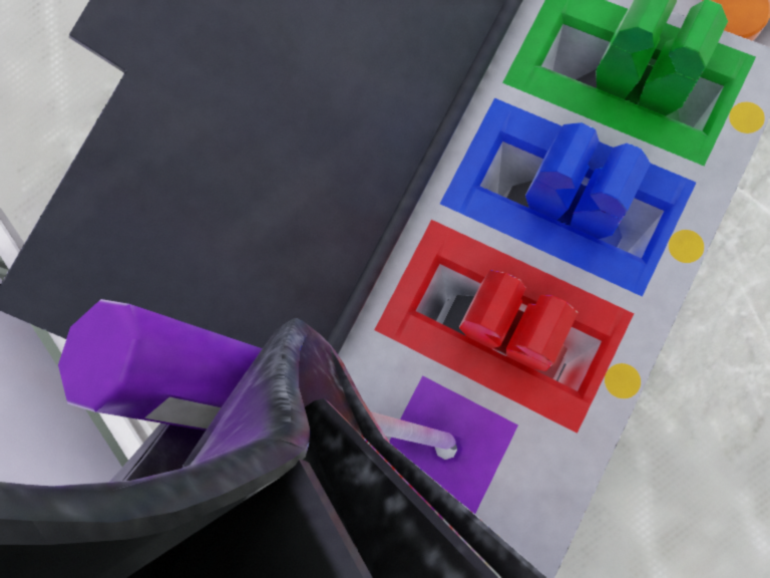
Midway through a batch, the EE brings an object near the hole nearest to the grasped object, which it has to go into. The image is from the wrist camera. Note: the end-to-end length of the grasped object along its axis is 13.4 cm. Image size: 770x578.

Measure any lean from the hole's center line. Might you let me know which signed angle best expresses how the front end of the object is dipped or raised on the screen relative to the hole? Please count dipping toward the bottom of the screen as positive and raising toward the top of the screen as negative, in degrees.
+7.2°
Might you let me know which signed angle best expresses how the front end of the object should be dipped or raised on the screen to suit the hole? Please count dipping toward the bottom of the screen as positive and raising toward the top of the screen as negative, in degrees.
-7.2°
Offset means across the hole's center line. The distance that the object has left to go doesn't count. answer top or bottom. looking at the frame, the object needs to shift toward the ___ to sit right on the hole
bottom
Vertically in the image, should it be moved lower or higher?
Lower
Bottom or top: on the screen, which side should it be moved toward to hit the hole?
bottom
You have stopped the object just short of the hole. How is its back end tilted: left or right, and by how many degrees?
Left, 22.2°
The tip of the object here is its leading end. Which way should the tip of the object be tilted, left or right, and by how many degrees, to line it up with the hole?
Left, 22.2 degrees
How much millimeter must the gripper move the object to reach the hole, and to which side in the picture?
2.2 mm to the left
